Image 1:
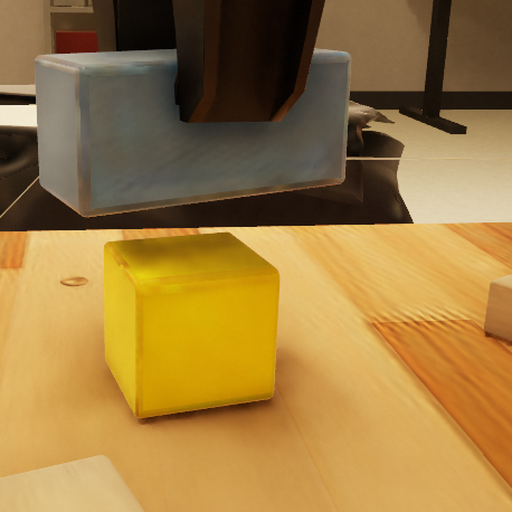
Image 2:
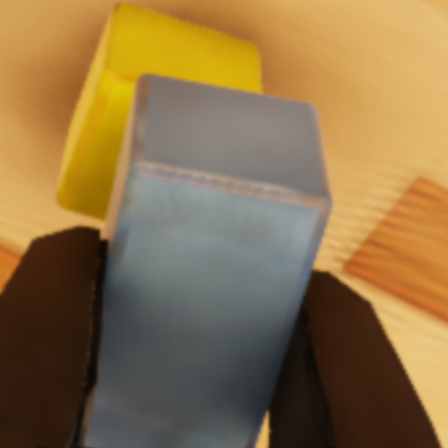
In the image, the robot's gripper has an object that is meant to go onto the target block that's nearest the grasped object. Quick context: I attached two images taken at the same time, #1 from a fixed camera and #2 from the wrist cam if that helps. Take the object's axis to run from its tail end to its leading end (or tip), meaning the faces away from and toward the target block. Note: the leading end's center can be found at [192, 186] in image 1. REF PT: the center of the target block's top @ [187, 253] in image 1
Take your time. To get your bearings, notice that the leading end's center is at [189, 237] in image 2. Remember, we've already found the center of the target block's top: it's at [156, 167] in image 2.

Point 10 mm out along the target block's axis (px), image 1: [188, 207]
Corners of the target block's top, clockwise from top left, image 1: [101, 239], [230, 229], [283, 269], [135, 283]
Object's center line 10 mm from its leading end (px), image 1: [192, 140]
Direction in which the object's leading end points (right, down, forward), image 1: [0.01, 0.96, 0.28]
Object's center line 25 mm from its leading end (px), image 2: [189, 333]
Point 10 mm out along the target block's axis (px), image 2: [153, 199]
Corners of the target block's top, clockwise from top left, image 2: [104, 70], [265, 122], [204, 256], [52, 209]
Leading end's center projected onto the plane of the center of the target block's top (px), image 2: [191, 195]
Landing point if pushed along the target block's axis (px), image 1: [191, 241]
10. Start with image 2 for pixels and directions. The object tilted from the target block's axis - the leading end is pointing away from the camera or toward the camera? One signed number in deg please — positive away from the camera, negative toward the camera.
1
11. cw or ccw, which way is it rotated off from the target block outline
ccw
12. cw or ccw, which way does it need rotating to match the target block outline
cw
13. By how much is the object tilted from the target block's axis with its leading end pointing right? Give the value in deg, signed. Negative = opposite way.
-1
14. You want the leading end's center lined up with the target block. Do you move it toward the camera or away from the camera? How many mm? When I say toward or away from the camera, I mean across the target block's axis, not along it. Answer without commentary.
Toward, 6 mm
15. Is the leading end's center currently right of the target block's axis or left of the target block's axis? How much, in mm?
Right, 6 mm
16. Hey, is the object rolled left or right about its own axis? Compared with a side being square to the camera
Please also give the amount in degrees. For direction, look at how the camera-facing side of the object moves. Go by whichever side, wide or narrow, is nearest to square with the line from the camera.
Right, 12°
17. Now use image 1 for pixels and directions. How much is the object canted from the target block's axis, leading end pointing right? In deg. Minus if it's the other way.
1
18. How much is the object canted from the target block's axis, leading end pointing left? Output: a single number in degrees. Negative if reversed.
-1
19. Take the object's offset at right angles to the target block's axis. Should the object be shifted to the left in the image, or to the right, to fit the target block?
It should be shifted to the left.
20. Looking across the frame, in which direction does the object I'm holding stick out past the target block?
To the right.
